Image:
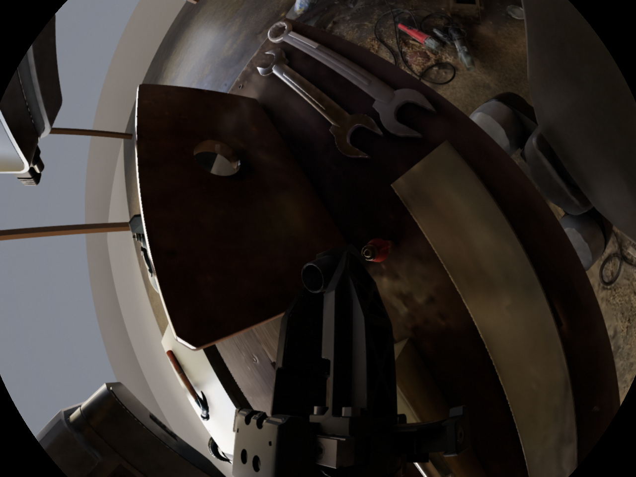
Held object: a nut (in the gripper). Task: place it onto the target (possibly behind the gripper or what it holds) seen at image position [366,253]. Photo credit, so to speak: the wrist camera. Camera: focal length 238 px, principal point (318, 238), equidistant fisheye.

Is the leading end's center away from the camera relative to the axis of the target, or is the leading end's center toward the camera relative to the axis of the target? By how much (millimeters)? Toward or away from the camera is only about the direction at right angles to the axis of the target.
toward, 2 mm

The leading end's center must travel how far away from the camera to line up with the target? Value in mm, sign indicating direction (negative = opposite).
2

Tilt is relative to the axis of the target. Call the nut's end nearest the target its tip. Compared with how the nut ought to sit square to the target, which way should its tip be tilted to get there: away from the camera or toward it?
Away from the camera

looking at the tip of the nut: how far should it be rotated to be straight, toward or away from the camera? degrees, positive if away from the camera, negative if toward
+7°

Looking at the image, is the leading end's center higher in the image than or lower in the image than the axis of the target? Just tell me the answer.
lower

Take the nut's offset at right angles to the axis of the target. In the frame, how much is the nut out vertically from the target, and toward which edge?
4 mm, toward the bottom edge
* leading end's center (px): (348, 265)
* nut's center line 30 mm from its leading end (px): (312, 278)
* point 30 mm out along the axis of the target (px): (346, 259)
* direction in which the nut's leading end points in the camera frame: [0.66, -0.11, 0.74]
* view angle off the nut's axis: 36°
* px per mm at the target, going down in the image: 1.5
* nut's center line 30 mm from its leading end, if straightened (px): (318, 276)
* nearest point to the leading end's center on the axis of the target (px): (343, 260)
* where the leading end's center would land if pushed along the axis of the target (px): (371, 257)
